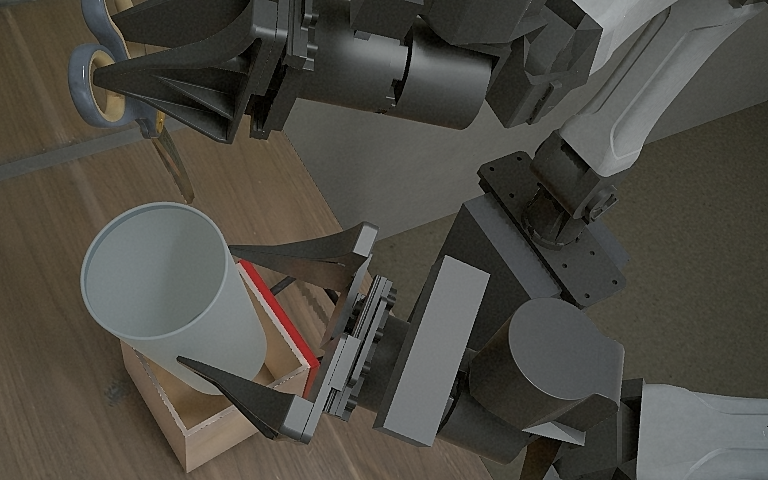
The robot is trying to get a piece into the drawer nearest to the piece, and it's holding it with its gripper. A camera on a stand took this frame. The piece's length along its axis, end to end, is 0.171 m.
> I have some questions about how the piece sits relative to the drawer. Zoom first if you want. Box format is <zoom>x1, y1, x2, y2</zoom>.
<zoom>30, 60, 450, 480</zoom>
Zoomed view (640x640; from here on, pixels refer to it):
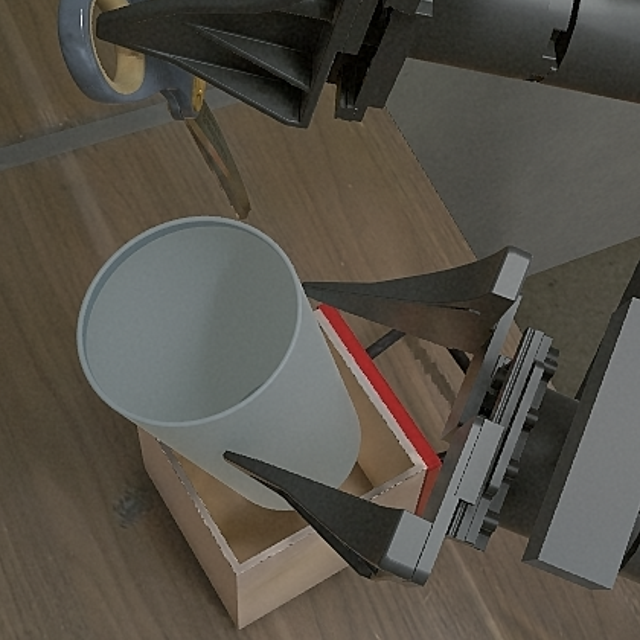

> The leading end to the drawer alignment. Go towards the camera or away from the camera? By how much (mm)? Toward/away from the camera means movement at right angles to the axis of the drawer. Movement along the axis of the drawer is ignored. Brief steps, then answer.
Leading end at x=292, y=442, drawer at x=280, y=434
Gap along the axis ≈ 11.8 mm
Pushed straight in, it lands at x=291, y=451
Its miss has a component of 17.1 px towards the camera
Scale that way ≈ 1.74 px/mm
Offset = 17.1 / 1.74 = 9.8 mm
Answer: 9.8 mm away

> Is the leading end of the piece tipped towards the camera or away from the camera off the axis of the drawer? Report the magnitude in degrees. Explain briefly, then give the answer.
Leading end at x=292, y=442
50 mm back along its center line: x=267, y=412
If it were straight, that would be at x=294, y=397
The difference has a component of 13.2 px towards the camera
At about 1.87 px/mm, that's 13.2 / 1.87 = 7.1 mm
Its top leans asin(7.1 / 50) = 8° that way, so its leading end points away from the camera
Answer: 8 degrees away

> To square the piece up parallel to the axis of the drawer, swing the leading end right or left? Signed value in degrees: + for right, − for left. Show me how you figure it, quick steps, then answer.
Leading end at x=292, y=442
50 mm back along its center line: x=267, y=412
If it were straight, that would be at x=294, y=397
The difference has a component of 26.6 px left
At about 2.12 px/mm, that's 26.6 / 2.12 = 12.5 mm
Its top leans asin(12.5 / 50) = 14° that way, so its leading end points right
Answer: -14

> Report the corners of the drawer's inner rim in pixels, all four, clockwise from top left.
x=142, y=402, x=316, y=319, x=415, y=466, x=239, y=565

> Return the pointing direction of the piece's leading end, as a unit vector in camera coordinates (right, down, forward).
[0.05, 0.41, 0.91]

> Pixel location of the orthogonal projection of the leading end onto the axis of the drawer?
x=280, y=424

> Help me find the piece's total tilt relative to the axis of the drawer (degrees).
17
